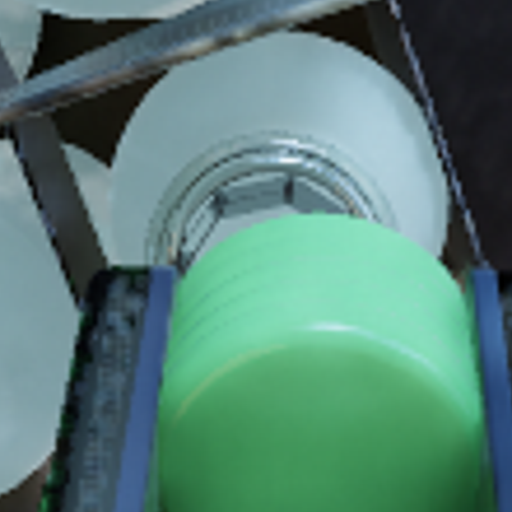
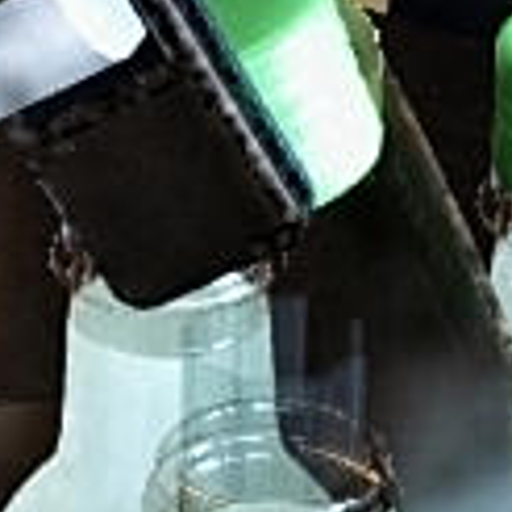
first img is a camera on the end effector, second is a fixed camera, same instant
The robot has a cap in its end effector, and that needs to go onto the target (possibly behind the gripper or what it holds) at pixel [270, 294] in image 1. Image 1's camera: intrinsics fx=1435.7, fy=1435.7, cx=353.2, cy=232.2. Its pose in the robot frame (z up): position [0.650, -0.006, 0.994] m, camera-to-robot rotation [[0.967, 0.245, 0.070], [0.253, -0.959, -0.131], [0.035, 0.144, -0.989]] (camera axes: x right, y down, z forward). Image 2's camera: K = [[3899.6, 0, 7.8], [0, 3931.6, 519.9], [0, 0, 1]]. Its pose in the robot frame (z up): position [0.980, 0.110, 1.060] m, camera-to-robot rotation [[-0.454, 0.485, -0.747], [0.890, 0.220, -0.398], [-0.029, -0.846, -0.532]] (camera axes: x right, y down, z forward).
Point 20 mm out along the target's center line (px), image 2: (274, 166)
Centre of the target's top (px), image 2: (273, 338)

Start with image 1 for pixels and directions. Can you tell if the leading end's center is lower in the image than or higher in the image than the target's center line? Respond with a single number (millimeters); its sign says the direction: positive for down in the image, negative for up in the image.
0.2
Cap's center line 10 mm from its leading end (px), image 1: (317, 414)
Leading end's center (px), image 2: (265, 180)
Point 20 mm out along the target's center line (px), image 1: (265, 339)
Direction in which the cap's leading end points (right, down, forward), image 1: [-0.02, -0.48, 0.88]
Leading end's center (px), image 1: (317, 343)
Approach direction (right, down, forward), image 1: [-0.04, -0.14, 0.99]
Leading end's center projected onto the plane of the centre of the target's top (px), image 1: (315, 296)

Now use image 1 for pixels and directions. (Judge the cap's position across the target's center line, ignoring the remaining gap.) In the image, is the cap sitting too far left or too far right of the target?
Right

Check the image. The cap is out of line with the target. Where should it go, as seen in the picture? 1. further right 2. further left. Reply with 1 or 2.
2
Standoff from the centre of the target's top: 20.5 mm

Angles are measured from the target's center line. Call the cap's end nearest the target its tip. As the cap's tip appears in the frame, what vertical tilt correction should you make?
Tip tilted down

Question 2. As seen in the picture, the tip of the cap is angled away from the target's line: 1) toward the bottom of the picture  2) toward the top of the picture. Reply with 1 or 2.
2
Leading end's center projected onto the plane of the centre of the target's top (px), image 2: (264, 358)
